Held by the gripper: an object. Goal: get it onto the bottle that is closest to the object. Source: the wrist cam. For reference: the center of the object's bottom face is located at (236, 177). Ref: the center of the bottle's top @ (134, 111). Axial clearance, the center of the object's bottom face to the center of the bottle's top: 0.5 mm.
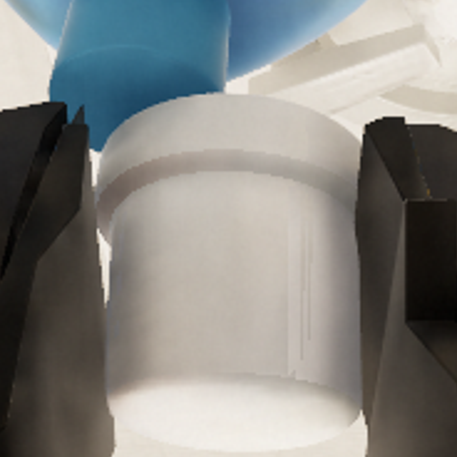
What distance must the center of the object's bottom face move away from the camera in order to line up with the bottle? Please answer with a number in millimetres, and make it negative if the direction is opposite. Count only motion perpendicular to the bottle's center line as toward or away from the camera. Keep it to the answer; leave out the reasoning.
-7
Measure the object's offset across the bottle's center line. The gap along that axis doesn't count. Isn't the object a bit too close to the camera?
No
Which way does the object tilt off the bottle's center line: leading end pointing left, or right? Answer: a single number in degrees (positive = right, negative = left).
0
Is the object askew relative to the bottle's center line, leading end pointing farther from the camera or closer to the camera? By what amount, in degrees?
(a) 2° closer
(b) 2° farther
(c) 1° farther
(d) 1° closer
a
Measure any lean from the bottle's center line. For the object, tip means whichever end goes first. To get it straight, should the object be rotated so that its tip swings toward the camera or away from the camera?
Away from the camera
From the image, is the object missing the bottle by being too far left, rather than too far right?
No
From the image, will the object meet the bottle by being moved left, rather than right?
Yes
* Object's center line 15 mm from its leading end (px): (233, 325)
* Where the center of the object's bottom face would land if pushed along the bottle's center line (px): (237, 173)
